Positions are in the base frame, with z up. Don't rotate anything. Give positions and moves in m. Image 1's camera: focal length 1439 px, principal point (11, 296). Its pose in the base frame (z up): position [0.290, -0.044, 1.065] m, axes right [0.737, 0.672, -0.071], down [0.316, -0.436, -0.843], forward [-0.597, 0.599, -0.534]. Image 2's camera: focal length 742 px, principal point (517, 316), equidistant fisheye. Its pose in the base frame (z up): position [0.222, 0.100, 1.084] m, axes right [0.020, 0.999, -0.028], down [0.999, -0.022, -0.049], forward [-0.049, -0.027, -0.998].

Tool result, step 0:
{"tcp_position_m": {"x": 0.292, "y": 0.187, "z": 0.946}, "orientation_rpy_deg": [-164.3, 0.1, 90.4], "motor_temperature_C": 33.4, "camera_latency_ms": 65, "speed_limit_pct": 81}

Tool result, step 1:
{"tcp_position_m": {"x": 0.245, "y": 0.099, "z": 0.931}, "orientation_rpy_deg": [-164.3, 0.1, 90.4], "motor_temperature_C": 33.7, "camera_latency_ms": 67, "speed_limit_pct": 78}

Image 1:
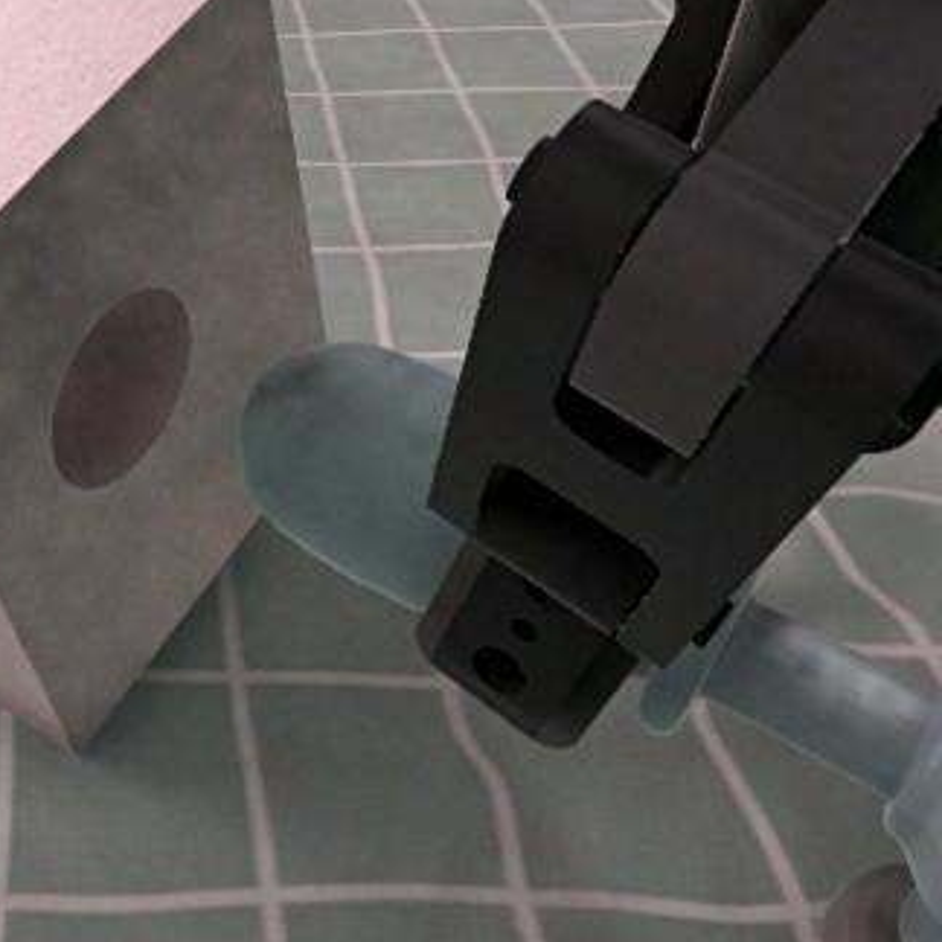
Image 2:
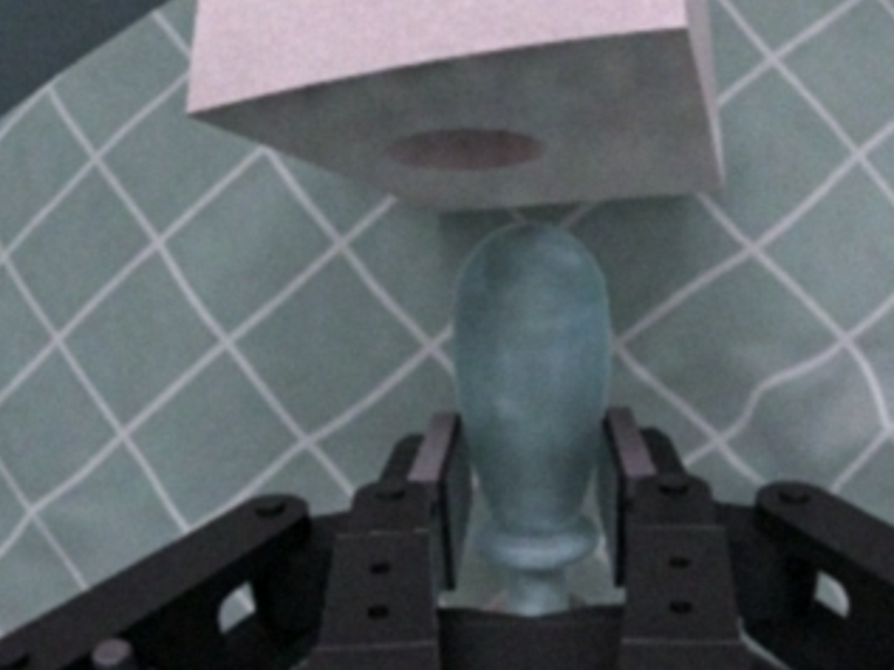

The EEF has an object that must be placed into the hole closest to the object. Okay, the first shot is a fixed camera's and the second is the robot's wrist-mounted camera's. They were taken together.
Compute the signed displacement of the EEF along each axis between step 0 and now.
{"x": -0.047, "y": -0.088, "z": -0.015}
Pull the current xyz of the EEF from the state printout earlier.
{"x": 0.245, "y": 0.099, "z": 0.931}
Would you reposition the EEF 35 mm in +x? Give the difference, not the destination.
{"x": 0.035, "y": 0.000, "z": 0.000}
